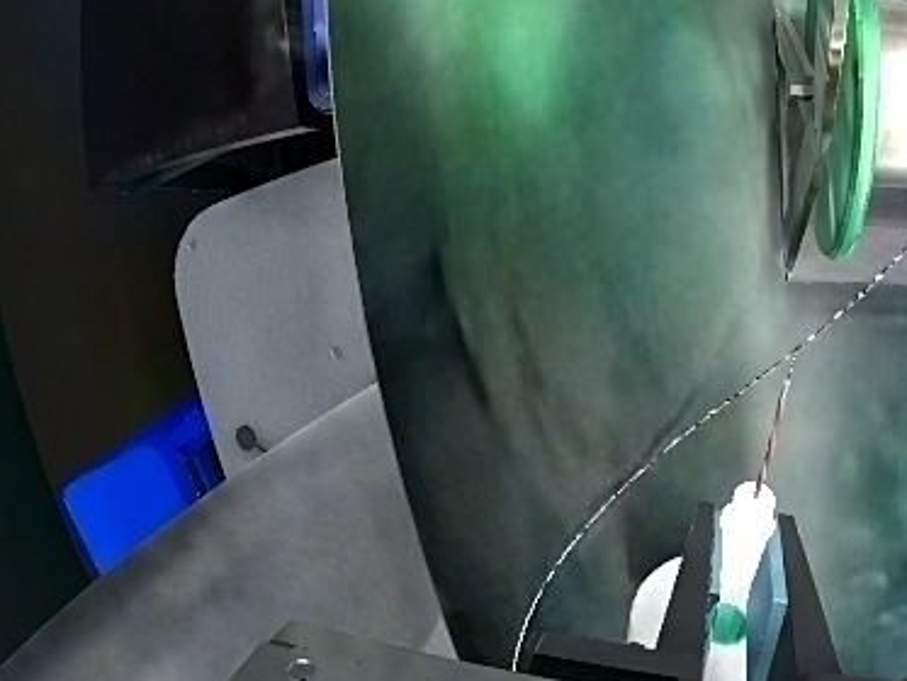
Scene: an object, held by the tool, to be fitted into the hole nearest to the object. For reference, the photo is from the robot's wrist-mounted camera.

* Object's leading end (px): (732, 571)
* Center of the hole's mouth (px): (725, 623)
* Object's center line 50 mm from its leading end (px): (767, 455)
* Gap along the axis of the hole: 27 mm
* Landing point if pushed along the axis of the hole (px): (715, 625)
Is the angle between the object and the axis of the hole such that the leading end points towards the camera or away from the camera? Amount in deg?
Away, 9°
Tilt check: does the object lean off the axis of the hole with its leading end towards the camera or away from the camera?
Away
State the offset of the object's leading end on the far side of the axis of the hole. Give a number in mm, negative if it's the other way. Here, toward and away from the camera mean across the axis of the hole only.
-2
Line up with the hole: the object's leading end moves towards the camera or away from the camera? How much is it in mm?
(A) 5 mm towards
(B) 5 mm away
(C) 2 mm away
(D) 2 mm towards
C
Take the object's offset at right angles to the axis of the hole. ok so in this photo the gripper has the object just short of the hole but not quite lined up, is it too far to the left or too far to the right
too far to the left
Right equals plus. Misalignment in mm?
-3 mm
